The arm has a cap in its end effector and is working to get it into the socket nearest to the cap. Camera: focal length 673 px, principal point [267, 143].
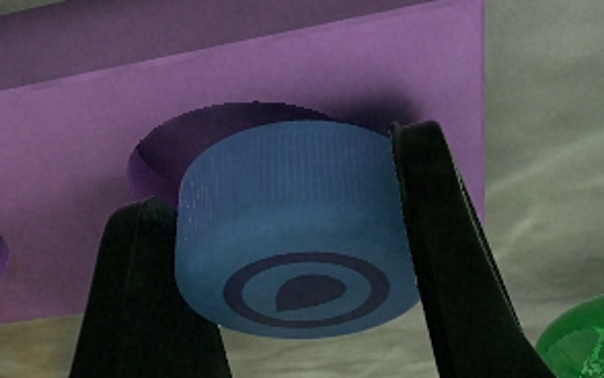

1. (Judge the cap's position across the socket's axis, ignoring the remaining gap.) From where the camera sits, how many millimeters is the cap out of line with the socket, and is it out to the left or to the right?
7 mm, to the right

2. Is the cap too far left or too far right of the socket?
right
